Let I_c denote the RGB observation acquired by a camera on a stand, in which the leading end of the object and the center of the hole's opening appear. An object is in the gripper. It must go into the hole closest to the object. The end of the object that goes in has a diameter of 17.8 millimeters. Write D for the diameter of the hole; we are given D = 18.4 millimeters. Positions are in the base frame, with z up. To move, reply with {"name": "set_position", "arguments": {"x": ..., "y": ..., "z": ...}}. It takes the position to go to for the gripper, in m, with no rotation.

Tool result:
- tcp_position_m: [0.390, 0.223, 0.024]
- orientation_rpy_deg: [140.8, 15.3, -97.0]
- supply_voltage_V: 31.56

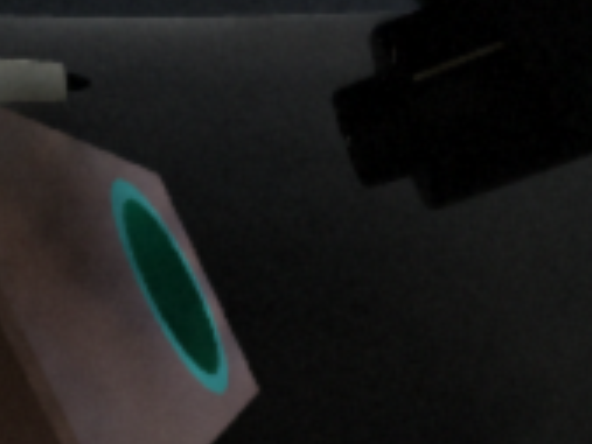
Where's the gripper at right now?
[0.390, 0.223, 0.024]
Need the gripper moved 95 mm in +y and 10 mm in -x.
{"name": "set_position", "arguments": {"x": 0.380, "y": 0.318, "z": 0.024}}
